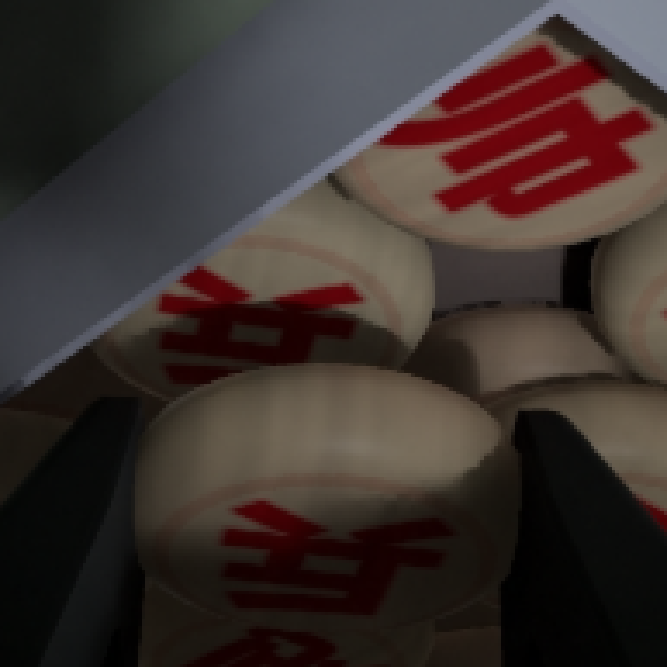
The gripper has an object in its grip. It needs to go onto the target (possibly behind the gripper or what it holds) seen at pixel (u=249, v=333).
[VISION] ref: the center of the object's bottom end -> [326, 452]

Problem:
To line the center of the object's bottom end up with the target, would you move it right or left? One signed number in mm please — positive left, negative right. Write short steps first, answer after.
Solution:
Leading end at [326, 452], target at [249, 333]
Gap along the axis ≈ 11.5 mm
Pushed straight on, it lands at [328, 313]
Its miss has a component of 78.1 px right
Scale that way ≈ 13.98 px/mm
Offset = 78.1 / 13.98 = 5.6 mm
=> 5.6

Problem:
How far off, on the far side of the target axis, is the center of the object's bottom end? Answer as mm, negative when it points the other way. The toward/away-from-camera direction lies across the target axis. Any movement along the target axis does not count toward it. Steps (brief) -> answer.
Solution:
Leading end at [326, 452], target at [249, 333]
Gap along the axis ≈ 11.5 mm
Pushed straight on, it lands at [328, 313]
Its miss has a component of 21.6 px to the near side
Scale that way ≈ 8.18 px/mm
Offset = 21.6 / 8.18 = 2.6 mm
=> -2.6
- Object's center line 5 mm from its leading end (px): [325, 519]
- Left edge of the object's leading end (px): [137, 446]
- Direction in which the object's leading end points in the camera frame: [0.02, -0.78, 0.63]
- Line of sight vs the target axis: 55°
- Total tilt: 1°
